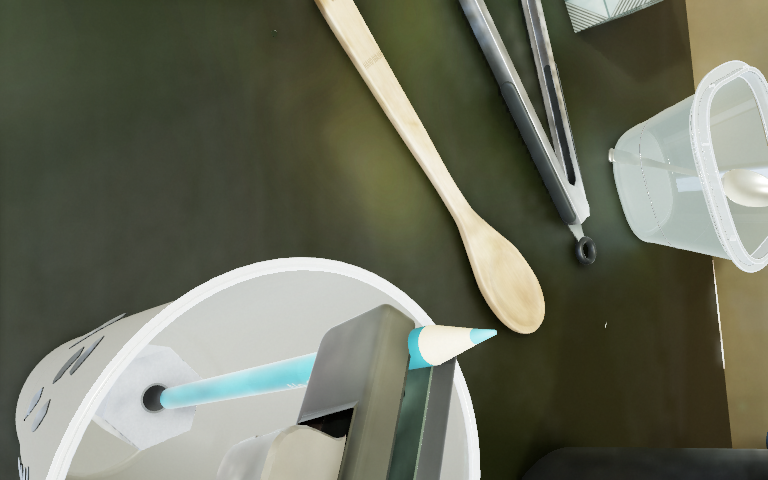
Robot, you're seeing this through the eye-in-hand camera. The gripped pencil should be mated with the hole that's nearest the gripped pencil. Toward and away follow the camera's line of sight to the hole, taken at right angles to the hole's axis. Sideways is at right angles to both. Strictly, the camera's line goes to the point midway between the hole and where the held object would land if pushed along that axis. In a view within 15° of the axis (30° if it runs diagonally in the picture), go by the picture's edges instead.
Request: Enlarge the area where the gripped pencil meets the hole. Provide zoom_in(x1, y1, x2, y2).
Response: zoom_in(110, 340, 210, 440)
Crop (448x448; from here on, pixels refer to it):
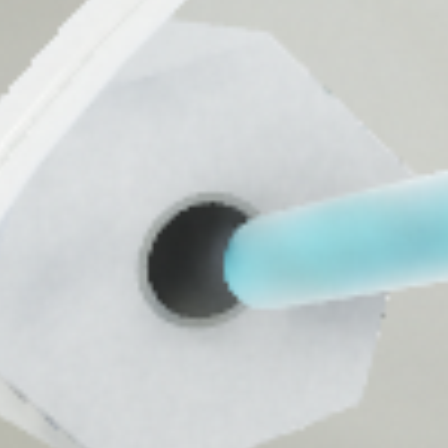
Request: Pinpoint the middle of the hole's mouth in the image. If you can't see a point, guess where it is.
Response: (205, 260)
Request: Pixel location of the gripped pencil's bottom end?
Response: (265, 262)
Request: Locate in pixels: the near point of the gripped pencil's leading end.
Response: (222, 248)
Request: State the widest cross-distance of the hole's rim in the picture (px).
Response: 123 px
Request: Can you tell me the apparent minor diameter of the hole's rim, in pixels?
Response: 108 px
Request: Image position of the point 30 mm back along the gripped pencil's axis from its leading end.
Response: (413, 232)
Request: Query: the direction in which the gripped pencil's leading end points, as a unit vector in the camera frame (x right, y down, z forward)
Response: [-0.61, 0.27, 0.75]
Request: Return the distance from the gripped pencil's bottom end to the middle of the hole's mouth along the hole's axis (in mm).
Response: 9.0 mm
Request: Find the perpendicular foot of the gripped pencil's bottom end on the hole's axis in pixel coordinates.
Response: (242, 272)
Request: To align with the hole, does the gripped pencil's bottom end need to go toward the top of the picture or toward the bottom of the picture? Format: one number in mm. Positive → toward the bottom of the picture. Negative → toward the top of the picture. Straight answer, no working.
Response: 1.2
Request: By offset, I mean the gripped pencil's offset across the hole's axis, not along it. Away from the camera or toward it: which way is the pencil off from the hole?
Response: away
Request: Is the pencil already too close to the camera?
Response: No
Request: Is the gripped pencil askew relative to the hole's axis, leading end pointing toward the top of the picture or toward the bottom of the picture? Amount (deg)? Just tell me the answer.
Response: Down, 9°
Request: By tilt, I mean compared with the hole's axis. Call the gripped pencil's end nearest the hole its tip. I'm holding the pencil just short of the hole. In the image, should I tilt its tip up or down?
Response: Up
